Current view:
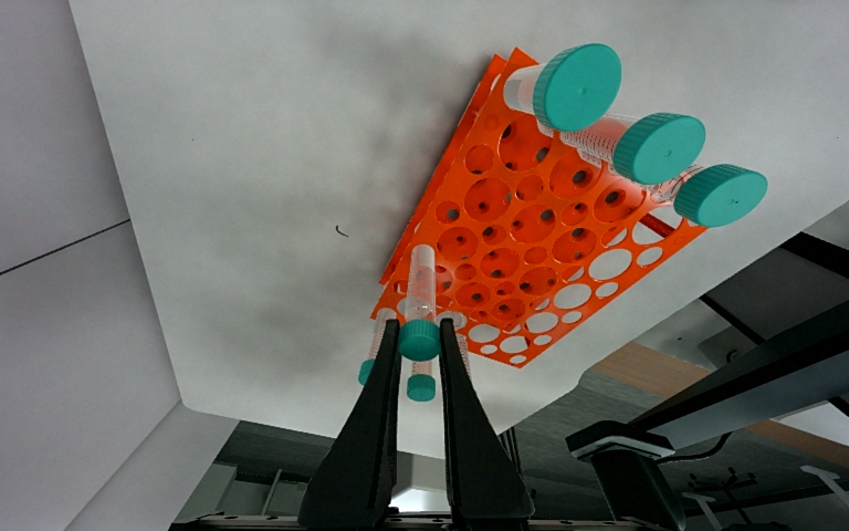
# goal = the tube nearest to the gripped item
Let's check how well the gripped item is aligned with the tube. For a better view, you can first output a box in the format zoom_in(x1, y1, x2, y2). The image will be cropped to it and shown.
zoom_in(350, 270, 470, 390)
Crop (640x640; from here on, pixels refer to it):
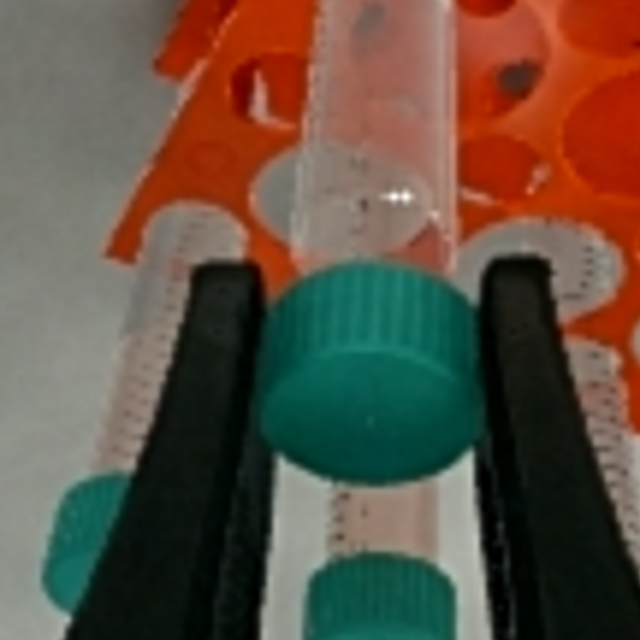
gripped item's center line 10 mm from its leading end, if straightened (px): (370, 419)
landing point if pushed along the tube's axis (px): (376, 287)
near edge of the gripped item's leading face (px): (378, 258)
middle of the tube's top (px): (373, 250)
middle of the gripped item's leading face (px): (374, 332)
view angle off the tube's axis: 48.3°
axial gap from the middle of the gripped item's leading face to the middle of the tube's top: 5.6 mm
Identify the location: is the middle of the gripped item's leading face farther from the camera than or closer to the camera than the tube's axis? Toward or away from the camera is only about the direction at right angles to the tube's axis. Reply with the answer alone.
farther
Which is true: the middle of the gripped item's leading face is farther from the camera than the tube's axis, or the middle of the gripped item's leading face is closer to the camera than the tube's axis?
farther
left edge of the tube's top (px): (288, 246)
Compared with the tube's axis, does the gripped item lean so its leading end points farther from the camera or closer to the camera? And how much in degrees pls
farther, 0.5°
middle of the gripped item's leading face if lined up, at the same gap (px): (371, 294)
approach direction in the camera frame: [0.03, -0.59, 0.80]
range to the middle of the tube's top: 13.3 cm
